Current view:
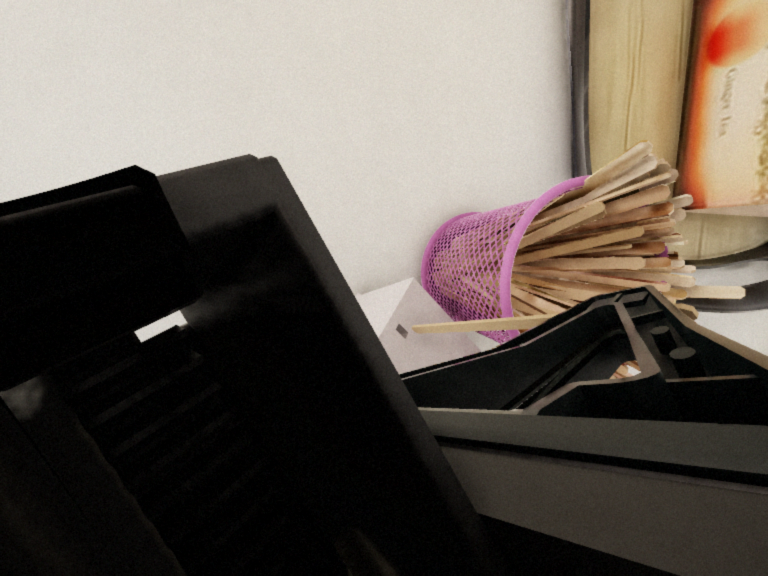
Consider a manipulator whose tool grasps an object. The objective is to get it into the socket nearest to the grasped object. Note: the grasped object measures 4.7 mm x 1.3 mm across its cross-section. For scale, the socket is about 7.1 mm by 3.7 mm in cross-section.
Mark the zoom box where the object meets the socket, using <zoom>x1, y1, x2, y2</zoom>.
<zoom>380, 290, 480, 390</zoom>
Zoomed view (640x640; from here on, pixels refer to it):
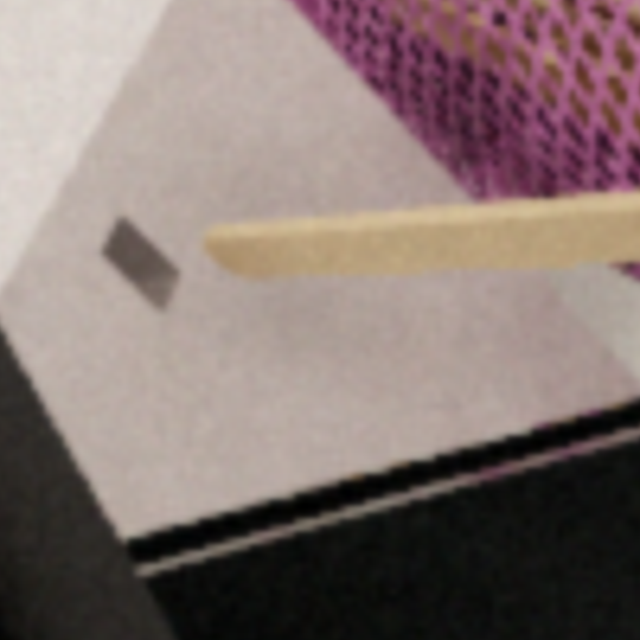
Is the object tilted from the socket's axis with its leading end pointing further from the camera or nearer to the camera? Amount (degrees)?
further, 11 deg
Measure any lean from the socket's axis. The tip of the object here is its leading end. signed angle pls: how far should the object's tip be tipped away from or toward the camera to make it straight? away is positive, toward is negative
-11°
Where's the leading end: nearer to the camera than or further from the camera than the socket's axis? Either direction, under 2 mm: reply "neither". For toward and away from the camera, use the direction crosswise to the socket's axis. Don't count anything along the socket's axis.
further
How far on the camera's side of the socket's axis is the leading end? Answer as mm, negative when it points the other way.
-3
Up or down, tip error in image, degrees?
Up 3°
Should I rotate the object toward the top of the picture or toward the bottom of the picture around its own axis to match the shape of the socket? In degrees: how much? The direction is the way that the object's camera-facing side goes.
Can't tell exactly from this view: somewhere between 18 deg up and 13 deg down. I'd look again from closer, or from another side.
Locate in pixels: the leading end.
(217, 253)
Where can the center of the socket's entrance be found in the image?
(141, 264)
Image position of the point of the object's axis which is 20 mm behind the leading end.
(379, 243)
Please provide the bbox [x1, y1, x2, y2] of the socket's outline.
[99, 213, 182, 314]
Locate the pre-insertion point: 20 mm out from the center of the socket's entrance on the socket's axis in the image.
(330, 230)
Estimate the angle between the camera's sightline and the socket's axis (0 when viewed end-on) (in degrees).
40 deg
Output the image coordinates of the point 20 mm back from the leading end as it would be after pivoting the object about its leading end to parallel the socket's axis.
(417, 218)
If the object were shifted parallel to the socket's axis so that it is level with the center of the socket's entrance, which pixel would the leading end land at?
(168, 261)
